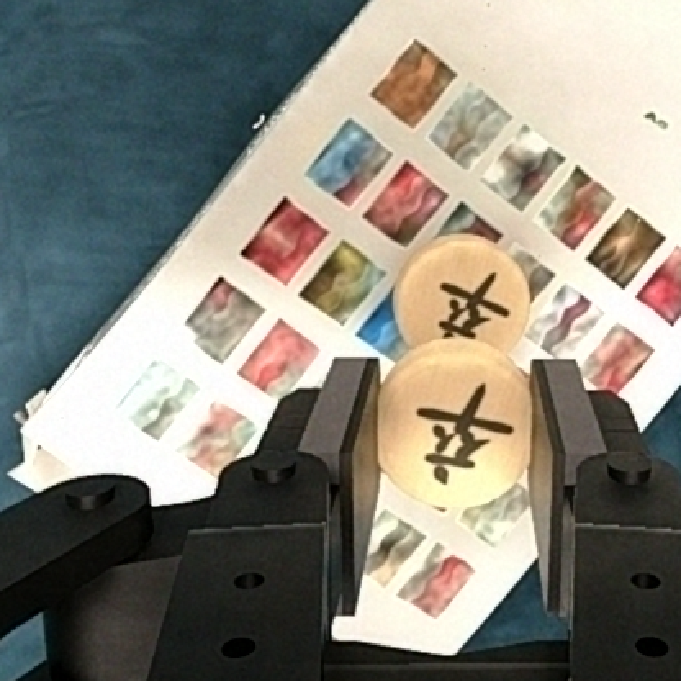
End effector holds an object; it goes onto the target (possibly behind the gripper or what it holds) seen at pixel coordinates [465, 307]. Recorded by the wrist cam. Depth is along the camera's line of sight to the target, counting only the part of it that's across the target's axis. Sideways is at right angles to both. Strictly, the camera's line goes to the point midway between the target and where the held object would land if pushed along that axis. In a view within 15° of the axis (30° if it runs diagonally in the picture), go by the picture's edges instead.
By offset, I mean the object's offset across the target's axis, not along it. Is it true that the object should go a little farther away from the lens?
No
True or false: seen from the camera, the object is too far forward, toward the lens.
False
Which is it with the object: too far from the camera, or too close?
Too far from the camera, 7.7 mm.
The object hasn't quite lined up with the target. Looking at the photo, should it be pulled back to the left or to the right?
It should be pulled back to the right.
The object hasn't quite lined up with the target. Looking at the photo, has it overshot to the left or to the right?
It has overshot to the left.
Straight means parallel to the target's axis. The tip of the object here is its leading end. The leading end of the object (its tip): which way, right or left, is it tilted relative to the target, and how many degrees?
Right, 7°
